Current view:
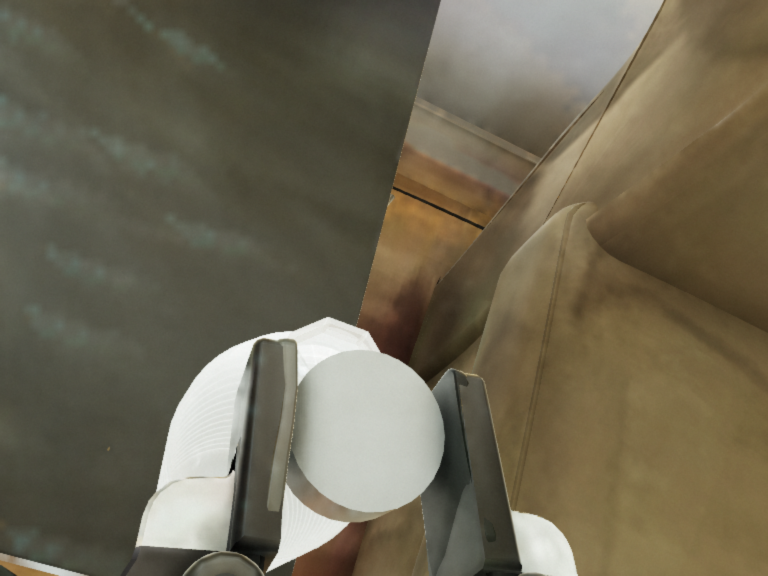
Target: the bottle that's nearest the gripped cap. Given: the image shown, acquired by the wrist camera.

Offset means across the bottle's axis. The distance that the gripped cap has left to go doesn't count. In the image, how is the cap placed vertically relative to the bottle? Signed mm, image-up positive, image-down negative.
-16 mm

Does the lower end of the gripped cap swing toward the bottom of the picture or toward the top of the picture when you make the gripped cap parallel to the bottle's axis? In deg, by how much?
0.5 degrees down
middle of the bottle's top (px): (335, 370)
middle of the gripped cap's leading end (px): (350, 442)
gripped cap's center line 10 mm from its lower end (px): (366, 429)
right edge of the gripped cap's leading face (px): (420, 449)

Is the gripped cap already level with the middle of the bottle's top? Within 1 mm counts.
no
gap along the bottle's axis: 3 mm
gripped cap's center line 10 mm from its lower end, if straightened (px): (366, 428)
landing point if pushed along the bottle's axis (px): (346, 446)
